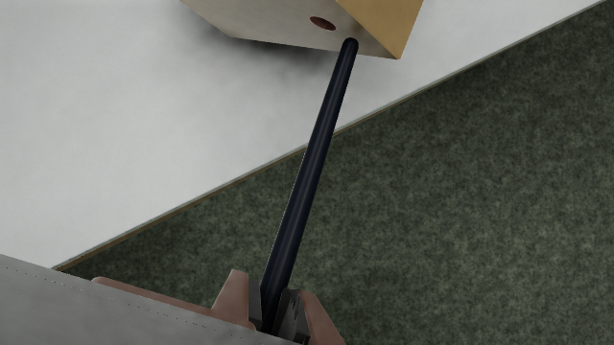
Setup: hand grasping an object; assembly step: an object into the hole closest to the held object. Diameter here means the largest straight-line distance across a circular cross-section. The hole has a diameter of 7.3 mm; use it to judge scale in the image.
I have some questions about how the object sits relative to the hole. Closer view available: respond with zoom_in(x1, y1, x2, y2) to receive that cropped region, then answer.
zoom_in(290, 0, 450, 160)
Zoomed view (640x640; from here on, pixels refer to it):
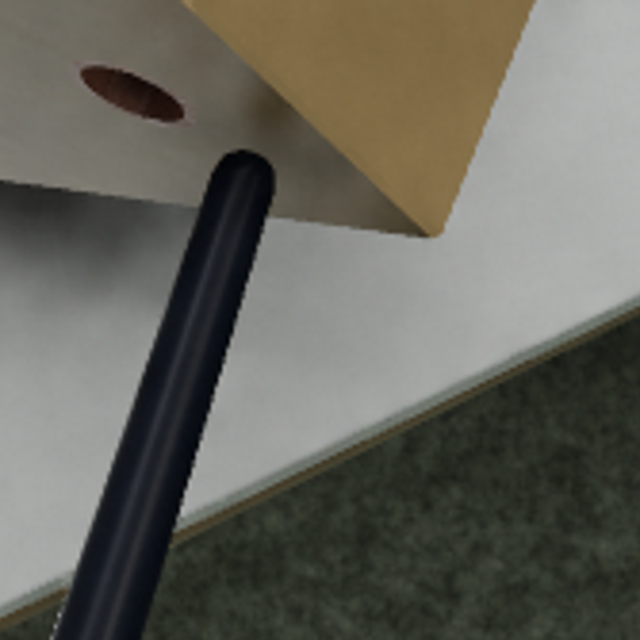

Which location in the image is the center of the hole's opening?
(132, 94)

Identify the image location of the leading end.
(252, 153)

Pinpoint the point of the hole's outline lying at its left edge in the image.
(80, 72)

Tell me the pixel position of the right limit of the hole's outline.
(184, 116)

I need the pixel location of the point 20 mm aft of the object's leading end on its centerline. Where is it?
(160, 442)

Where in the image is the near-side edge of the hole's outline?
(138, 76)

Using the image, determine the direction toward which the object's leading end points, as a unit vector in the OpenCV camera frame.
[0.30, -0.95, 0.09]

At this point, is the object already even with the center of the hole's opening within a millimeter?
yes

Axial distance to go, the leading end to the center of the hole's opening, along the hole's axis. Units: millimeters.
0.8 mm

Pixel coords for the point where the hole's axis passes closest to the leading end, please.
(127, 105)

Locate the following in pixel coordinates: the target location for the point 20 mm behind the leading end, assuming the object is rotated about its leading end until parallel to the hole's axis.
(138, 432)

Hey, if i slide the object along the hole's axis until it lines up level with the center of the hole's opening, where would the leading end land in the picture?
(256, 142)

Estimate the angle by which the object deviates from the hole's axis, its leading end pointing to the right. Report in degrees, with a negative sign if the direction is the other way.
-5

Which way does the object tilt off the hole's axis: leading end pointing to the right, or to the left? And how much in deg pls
5° left

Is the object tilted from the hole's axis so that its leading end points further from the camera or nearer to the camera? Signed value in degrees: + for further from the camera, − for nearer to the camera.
-1

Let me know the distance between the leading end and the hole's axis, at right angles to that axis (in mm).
8.7

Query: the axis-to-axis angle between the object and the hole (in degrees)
5
